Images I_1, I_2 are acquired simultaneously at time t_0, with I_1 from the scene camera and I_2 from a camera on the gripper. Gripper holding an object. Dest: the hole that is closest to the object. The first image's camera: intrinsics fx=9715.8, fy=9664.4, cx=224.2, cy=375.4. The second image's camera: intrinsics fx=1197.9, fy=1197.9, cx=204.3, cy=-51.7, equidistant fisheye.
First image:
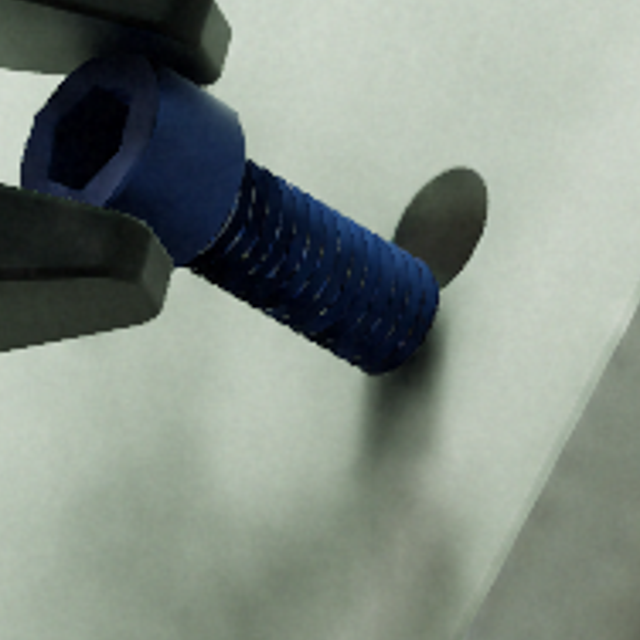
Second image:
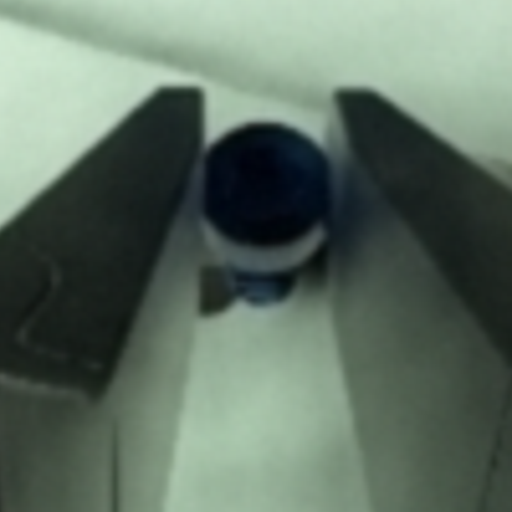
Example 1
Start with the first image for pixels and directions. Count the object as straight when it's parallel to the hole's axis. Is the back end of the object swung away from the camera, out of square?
No
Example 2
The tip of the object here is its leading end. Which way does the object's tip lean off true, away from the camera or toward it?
Away
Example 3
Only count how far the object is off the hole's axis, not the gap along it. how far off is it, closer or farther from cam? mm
closer, 2 mm
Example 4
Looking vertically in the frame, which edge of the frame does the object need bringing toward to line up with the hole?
The top edge
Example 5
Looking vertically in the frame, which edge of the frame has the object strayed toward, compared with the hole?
The bottom edge
